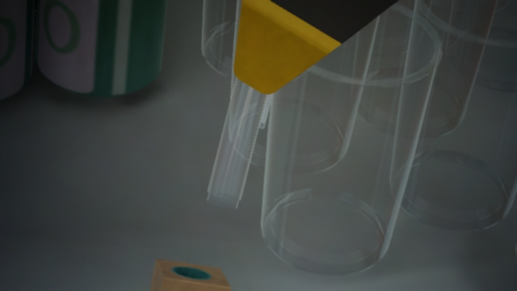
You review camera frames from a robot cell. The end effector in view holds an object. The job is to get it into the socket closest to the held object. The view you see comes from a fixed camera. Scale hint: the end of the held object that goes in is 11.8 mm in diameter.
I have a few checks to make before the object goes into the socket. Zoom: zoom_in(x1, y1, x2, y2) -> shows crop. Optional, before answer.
zoom_in(90, 31, 350, 291)
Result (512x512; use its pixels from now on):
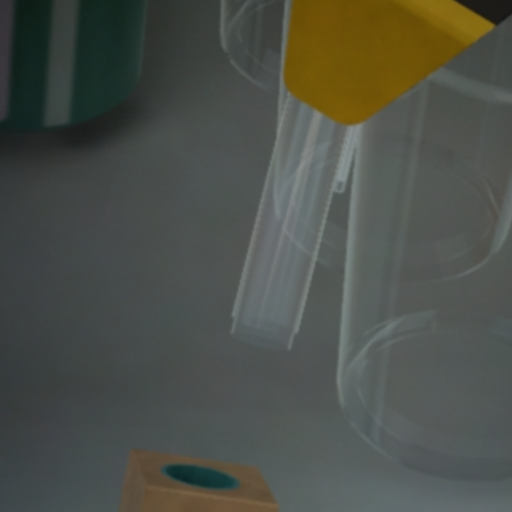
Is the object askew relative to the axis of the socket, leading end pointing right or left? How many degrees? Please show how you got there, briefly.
Leading end at [260, 341]
30 mm back along its center line: [302, 175]
If it were straight, that would be at [294, 175]
The difference has a component of 8.0 px right
At about 5.78 px/mm, that's 8.0 / 5.78 = 1.4 mm
Its rear end leans asin(1.4 / 30) = 3° that way, so its leading end points left
=> left, 3 degrees
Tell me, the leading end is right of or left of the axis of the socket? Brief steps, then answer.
Leading end at [260, 341], socket at [200, 476]
Gap along the axis ≈ 26.6 mm
Pushed straight in, it lands at [230, 486]
Its miss has a component of 31.7 px right
Scale that way ≈ 5.68 px/mm
Offset = 31.7 / 5.68 = 5.6 mm
=> right
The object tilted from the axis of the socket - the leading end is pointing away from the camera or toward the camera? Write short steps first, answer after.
If it were straight, the object would be seen about 77° from end-on
It's seen about 81° from end-on
Its rear end leans 81 - 77 = 4° away from the camera, so its leading end points toward the camera
=> toward
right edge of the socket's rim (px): [235, 483]
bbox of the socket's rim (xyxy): [165, 465, 235, 488]
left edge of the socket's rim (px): [165, 469]
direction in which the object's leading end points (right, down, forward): [-0.24, 0.96, 0.12]
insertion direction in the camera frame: [-0.20, 0.96, 0.18]
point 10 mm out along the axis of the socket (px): [211, 422]
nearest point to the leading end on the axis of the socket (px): [229, 332]
